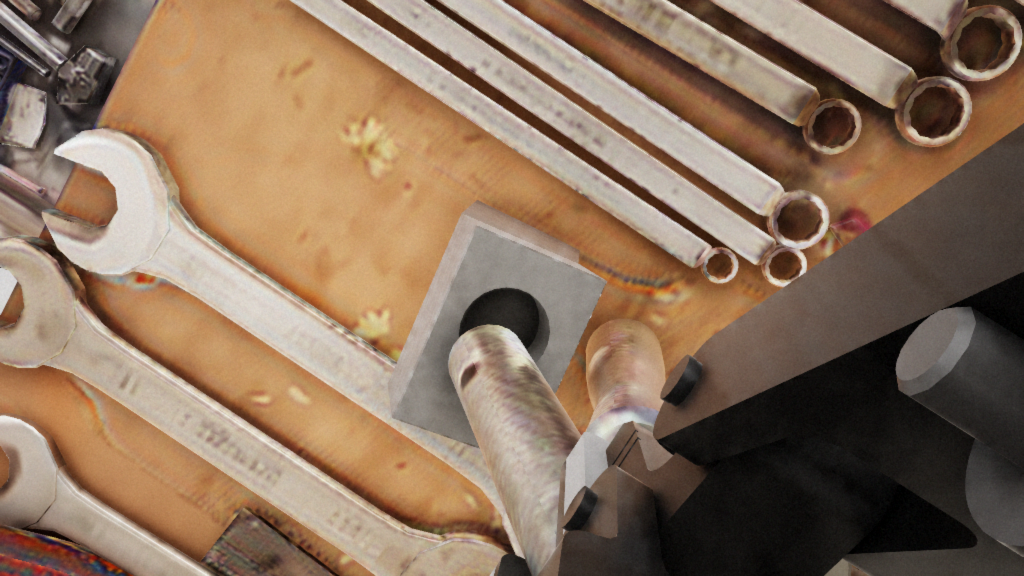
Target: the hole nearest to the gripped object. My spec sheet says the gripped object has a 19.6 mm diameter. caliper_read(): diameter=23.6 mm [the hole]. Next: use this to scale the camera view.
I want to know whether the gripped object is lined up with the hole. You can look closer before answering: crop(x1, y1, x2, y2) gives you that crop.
crop(330, 260, 630, 560)
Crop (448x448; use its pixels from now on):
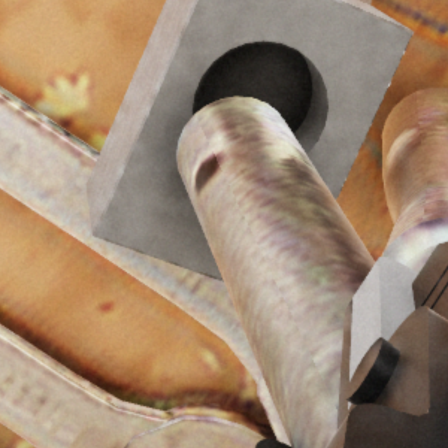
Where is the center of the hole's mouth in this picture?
(261, 108)
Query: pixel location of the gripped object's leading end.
(234, 151)
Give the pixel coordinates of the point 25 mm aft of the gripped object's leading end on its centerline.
(267, 215)
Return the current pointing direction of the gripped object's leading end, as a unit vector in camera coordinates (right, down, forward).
[-0.22, -0.29, 0.93]
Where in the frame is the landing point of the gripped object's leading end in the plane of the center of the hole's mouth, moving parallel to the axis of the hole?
(229, 143)
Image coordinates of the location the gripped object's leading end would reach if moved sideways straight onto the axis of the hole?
(266, 116)
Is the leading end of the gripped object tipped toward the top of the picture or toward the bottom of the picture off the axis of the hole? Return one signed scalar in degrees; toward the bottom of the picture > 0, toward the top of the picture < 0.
-6
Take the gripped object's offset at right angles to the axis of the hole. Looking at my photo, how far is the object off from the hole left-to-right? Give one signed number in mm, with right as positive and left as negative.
-5 mm
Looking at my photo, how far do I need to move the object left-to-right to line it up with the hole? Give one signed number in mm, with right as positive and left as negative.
+5 mm
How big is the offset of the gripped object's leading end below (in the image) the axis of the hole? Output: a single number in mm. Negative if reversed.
6
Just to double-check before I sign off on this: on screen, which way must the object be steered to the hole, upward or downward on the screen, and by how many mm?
Upward, 6 mm
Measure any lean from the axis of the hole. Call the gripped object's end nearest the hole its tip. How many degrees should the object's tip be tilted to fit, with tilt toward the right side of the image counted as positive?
2°
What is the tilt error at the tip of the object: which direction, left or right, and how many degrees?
Left, 2°
